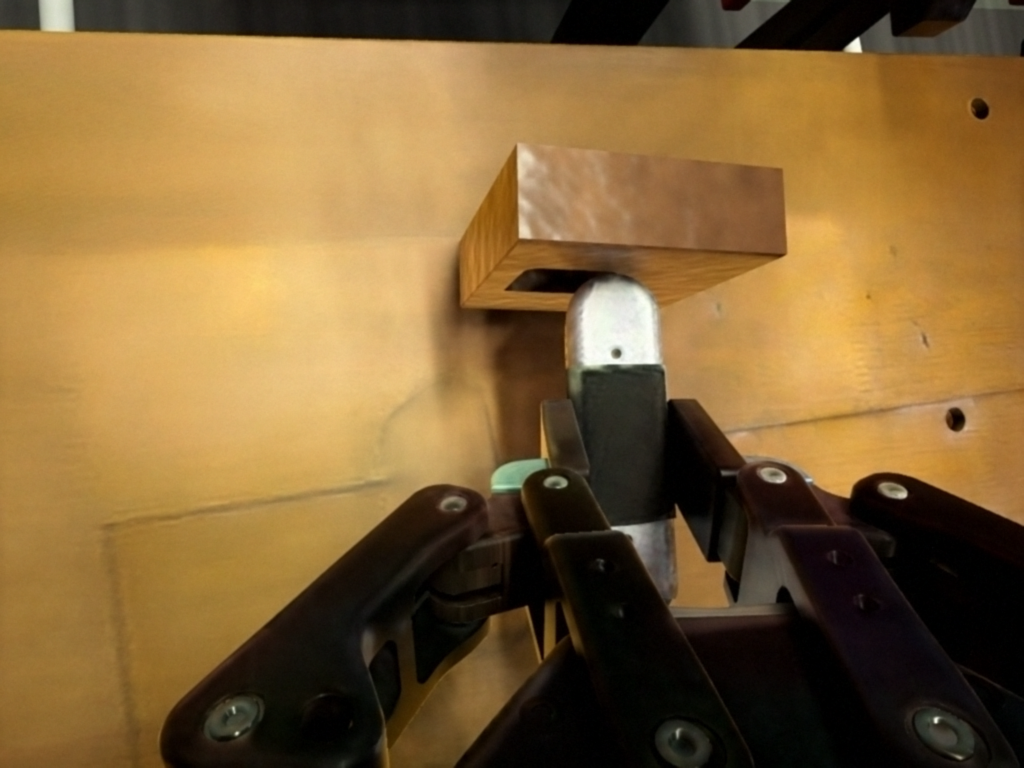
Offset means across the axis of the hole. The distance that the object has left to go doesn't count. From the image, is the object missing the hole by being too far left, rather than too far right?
No

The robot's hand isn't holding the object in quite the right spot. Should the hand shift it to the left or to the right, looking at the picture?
It should shift it to the left.

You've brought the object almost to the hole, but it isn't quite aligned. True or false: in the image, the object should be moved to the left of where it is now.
True

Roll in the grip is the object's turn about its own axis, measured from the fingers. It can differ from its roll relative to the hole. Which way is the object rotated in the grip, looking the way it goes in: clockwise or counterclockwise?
counterclockwise

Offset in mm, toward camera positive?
2.3 mm

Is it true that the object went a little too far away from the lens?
No

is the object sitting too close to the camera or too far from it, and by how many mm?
too close to the camera, 2.3 mm

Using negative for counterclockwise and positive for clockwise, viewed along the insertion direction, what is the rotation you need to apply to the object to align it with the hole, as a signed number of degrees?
+18°

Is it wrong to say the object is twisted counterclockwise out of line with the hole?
No

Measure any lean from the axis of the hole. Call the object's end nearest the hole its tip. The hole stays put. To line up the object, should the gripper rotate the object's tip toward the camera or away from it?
Rotate the tip 5° toward the camera.

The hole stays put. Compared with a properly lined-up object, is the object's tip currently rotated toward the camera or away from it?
The tip is rotated 5° away from the camera.

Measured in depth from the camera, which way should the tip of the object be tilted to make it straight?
Toward the camera
